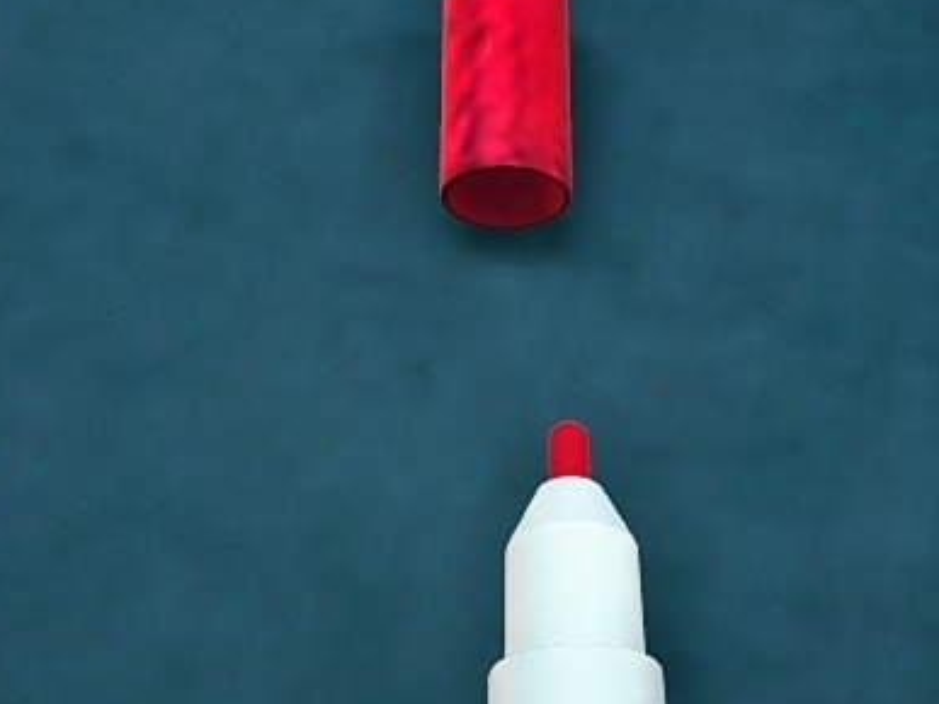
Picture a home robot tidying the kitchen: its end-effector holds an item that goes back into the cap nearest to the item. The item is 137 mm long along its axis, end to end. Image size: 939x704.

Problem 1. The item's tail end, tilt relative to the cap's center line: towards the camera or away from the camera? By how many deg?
13° towards
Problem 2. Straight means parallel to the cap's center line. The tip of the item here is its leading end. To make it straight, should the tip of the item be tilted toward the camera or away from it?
The tip should be tilted 13° toward the camera.
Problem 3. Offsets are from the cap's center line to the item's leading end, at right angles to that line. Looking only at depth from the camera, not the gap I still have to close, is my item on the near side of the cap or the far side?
It's on the near side.
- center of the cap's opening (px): x=506, y=199
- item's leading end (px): x=567, y=426
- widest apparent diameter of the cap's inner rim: 115 px
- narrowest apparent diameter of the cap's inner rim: 56 px
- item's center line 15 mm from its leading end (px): x=572, y=572
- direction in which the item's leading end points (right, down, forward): [-0.02, -0.77, 0.64]
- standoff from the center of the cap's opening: 31.8 mm
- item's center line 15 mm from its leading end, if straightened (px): x=572, y=584
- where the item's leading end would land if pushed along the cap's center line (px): x=560, y=145
